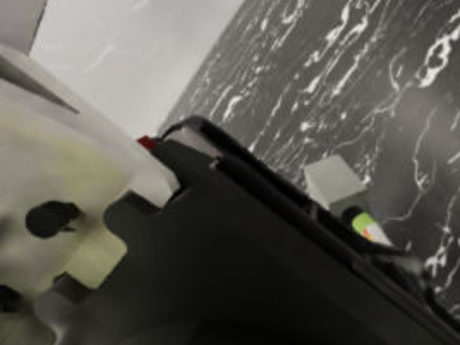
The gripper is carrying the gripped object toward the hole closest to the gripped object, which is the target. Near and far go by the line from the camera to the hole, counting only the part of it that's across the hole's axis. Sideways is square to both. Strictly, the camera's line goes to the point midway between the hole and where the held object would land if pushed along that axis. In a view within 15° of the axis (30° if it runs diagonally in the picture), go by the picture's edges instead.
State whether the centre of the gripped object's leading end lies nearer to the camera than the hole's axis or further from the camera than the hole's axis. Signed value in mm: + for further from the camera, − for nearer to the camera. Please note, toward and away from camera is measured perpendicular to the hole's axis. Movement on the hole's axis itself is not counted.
1
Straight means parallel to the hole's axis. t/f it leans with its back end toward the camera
false
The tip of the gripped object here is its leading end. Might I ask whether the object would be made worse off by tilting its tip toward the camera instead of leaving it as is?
Yes
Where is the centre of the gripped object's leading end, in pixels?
[359, 219]
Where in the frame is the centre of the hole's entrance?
[351, 216]
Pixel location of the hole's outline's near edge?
[345, 209]
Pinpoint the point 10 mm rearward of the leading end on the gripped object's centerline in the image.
[371, 235]
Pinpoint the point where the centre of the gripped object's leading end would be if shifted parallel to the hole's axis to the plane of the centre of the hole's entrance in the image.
[356, 215]
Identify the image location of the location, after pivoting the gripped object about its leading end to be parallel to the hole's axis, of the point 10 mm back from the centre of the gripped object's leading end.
[369, 231]
